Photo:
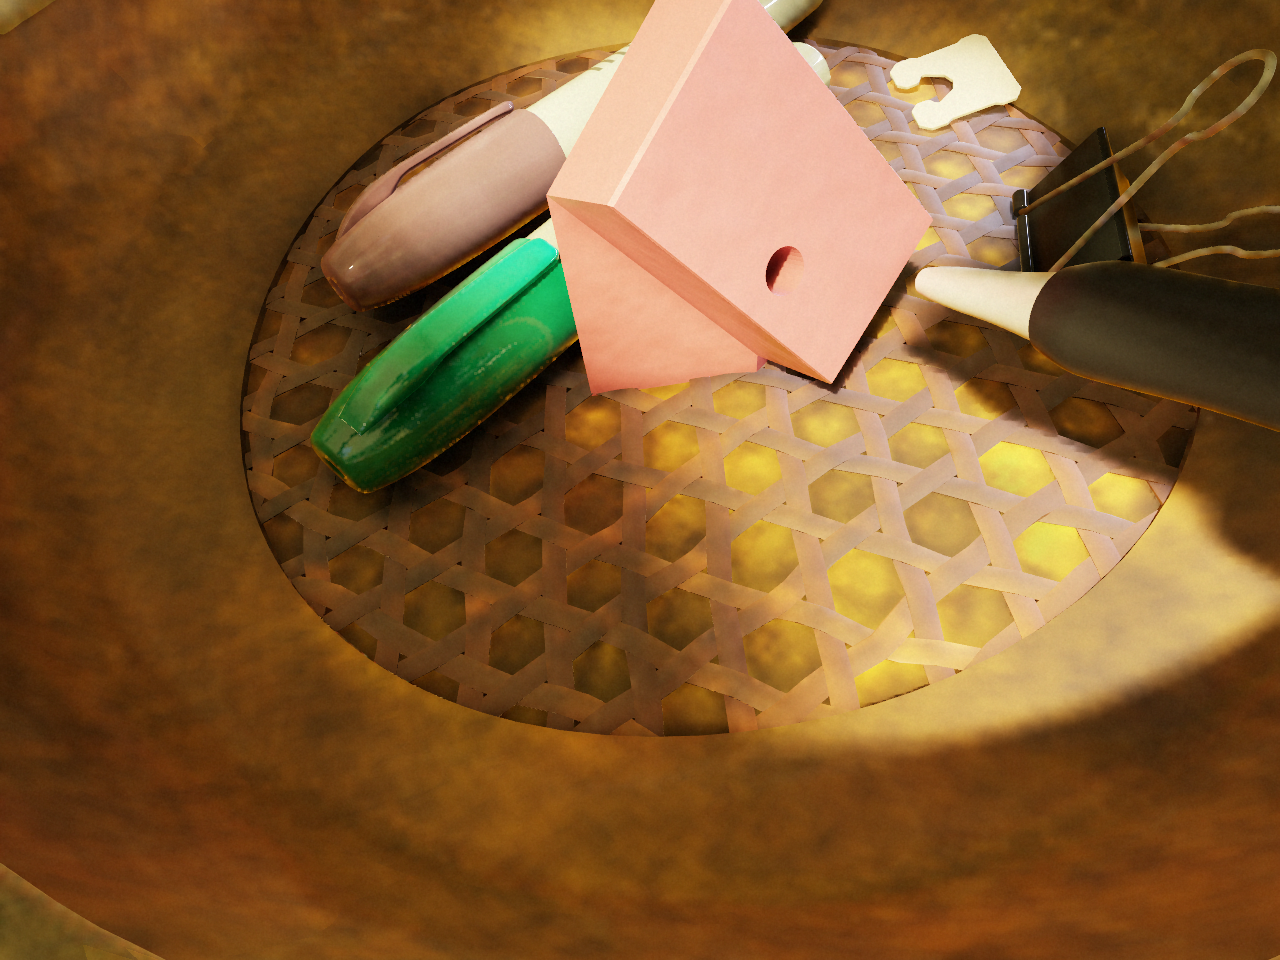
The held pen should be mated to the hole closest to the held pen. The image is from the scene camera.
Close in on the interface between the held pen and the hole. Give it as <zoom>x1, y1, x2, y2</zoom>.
<zoom>630, 0, 1280, 650</zoom>
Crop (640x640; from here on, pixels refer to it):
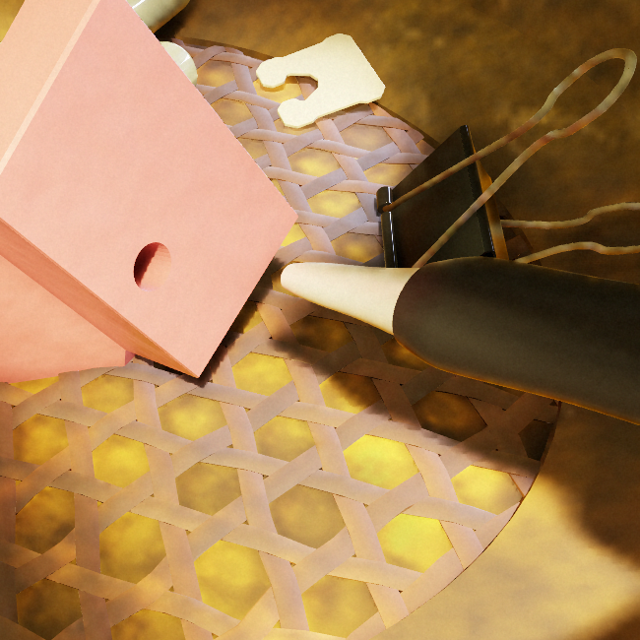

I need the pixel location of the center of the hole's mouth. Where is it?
(152, 267)

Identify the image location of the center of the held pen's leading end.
(288, 275)

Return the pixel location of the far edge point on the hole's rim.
(170, 270)

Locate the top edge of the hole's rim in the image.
(159, 242)

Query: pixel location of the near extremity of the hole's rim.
(134, 263)

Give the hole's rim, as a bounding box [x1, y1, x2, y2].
[133, 242, 171, 291]

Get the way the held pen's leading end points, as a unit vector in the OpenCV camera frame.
[-0.46, -0.39, 0.80]

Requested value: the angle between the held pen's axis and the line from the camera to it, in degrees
49 degrees

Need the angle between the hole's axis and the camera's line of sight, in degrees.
41 degrees

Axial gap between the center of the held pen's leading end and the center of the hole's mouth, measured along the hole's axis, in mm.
19.7 mm

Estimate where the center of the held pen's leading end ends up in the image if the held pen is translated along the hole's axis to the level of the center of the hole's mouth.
(177, 254)

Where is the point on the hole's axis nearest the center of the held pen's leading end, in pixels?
(260, 291)

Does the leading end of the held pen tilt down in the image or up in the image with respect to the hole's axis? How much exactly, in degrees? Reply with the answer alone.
up, 1 degree

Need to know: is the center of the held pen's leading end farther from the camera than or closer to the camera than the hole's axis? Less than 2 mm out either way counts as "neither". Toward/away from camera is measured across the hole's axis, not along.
farther

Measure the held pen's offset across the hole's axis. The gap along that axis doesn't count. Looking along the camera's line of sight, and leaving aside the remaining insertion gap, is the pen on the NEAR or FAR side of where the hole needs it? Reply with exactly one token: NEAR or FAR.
FAR

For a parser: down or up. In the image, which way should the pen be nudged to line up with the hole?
down

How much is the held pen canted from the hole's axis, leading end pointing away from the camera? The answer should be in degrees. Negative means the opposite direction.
2
